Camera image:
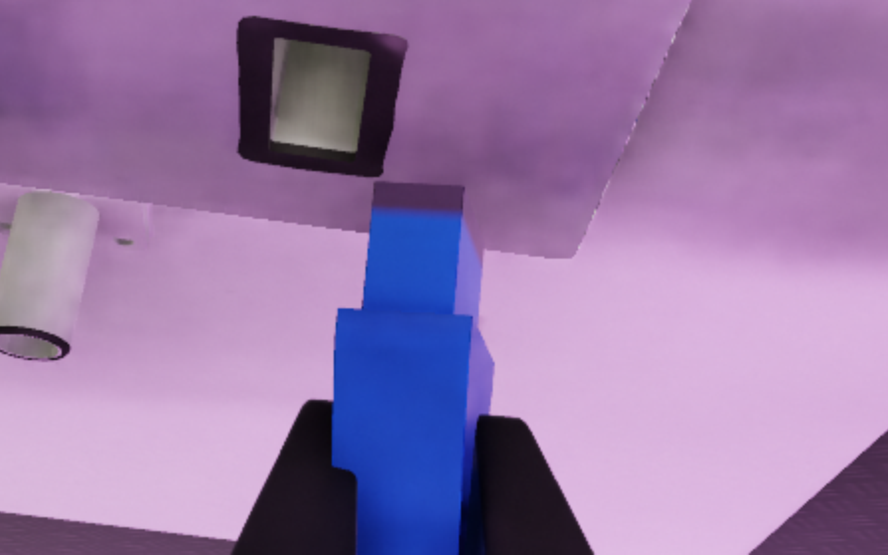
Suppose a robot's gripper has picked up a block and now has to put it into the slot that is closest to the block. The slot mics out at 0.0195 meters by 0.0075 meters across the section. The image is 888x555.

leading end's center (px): (432, 213)
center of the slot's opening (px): (316, 104)
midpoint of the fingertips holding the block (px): (422, 427)
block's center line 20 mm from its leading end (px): (409, 479)
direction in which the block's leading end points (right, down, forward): [0.07, -0.95, 0.31]
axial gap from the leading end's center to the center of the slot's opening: 8 mm
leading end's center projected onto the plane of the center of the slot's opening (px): (443, 119)
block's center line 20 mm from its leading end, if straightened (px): (402, 468)
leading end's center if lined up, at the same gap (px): (301, 197)
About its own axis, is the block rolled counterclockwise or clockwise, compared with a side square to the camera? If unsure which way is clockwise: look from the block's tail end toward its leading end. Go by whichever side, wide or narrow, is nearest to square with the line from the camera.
counterclockwise
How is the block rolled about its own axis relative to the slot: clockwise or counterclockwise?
counterclockwise
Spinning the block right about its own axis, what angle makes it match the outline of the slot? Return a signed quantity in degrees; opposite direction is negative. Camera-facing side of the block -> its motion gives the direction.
11
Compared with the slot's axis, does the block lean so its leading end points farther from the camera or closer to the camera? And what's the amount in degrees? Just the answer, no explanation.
closer, 11°
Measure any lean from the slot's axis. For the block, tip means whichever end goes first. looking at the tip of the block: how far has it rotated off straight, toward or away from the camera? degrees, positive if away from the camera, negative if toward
-11°
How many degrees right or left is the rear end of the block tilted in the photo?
2° right.
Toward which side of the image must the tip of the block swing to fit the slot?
Right
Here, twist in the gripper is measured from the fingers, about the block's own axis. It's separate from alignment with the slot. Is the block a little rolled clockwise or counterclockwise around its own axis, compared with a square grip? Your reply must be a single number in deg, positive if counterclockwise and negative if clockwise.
14
